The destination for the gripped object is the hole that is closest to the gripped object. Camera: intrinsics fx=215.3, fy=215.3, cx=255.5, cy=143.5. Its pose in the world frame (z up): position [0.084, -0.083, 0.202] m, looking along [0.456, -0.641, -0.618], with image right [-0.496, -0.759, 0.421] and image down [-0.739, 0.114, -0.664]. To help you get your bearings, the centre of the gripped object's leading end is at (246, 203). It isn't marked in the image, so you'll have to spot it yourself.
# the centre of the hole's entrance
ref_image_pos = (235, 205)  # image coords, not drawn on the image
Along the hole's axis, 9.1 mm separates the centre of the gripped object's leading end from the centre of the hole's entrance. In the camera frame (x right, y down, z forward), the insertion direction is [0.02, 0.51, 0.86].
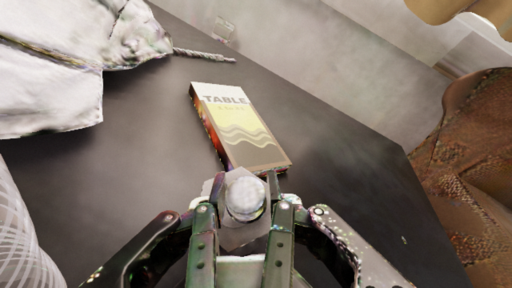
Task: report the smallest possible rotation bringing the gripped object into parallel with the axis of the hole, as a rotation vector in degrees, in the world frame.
[-3, -5, 3]
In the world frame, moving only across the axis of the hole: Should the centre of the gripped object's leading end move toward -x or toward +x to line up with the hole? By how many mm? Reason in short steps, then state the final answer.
Move to the right ≈ -9.0 mm, along [-0.19, -0.85, 0.50]
Move further from the camera ≈ 4.5 mm, along [0.98, -0.16, 0.09]
x: -9.0 × -0.19 + 4.5 × 0.98 = 6.1 mm
=> 6.1 mm +x
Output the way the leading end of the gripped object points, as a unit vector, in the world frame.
[-0.10, -0.46, -0.88]
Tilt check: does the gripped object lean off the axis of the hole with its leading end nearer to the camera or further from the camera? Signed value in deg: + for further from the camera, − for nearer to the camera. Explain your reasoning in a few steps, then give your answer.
Leading end at (246, 203)
10 mm back along its center line: (245, 198)
If it were straight, that would be at (245, 199)
The difference has a component of 1.4 px further from the camera
At about 1.31 px/mm, that's 1.4 / 1.31 = 1.1 mm
Its rear end leans asin(1.1 / 10) = 6° that way, so its leading end points nearer to the camera
=> -6
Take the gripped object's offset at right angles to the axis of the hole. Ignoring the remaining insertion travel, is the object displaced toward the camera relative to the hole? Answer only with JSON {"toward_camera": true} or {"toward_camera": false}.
{"toward_camera": true}
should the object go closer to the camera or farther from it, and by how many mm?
farther from the camera, 4.5 mm
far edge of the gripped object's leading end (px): (240, 185)
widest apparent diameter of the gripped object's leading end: 41 px
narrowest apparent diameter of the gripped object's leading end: 39 px
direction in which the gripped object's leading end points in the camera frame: [0.03, 0.61, 0.79]
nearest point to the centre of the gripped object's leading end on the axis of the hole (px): (234, 202)
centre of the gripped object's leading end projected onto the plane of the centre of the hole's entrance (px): (247, 206)
